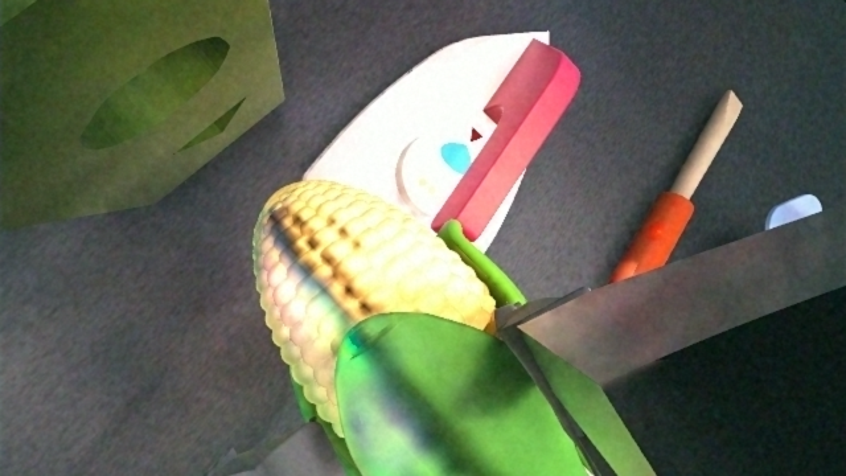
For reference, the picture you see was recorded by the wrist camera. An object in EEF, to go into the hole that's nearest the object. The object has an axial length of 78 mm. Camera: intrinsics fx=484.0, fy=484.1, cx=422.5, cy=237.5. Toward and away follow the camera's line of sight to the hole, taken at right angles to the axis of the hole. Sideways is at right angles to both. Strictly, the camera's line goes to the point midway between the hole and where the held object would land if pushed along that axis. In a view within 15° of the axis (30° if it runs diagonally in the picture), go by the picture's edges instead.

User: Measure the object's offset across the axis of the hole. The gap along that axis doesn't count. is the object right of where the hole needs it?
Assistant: yes

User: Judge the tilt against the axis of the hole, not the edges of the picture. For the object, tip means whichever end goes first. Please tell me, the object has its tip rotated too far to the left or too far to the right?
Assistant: Too far to the right.

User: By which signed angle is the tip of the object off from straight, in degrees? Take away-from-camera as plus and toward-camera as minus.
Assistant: +10°

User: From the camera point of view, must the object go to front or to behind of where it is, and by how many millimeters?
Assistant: To behind, 2 mm

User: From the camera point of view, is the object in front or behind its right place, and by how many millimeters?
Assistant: In front, 2 mm
